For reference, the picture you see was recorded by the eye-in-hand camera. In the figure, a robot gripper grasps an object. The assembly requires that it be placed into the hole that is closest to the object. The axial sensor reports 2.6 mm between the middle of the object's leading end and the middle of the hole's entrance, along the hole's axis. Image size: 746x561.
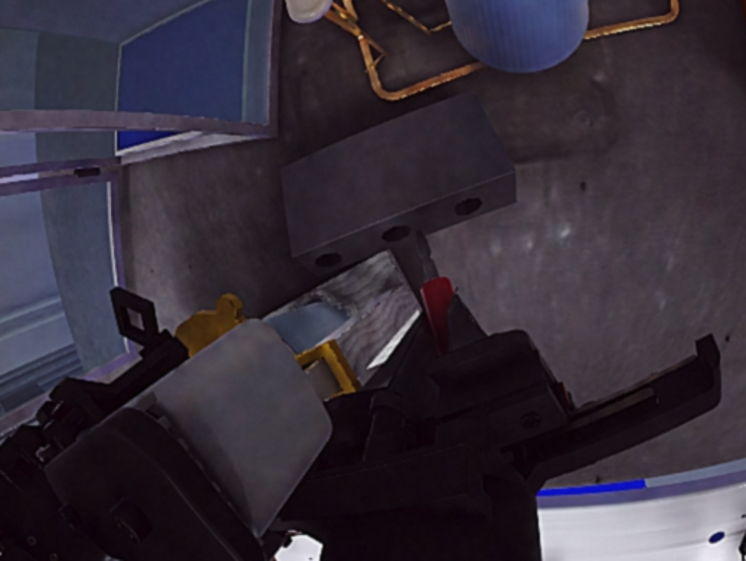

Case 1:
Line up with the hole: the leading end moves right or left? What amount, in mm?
11.4 mm left

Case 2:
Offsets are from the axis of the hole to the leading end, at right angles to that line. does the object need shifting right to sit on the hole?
no

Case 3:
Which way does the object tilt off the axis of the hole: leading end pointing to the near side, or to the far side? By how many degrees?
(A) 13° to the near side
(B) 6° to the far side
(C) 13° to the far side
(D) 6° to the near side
B

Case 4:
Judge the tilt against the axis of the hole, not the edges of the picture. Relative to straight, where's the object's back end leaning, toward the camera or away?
It's leaning toward the camera.

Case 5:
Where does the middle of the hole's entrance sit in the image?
[396, 233]

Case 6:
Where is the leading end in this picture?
[418, 231]

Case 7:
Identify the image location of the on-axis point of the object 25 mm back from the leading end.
[431, 271]

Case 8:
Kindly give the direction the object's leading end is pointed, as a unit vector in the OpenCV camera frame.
[-0.26, -0.85, 0.47]

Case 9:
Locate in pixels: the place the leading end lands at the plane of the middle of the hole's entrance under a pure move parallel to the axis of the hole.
[417, 227]
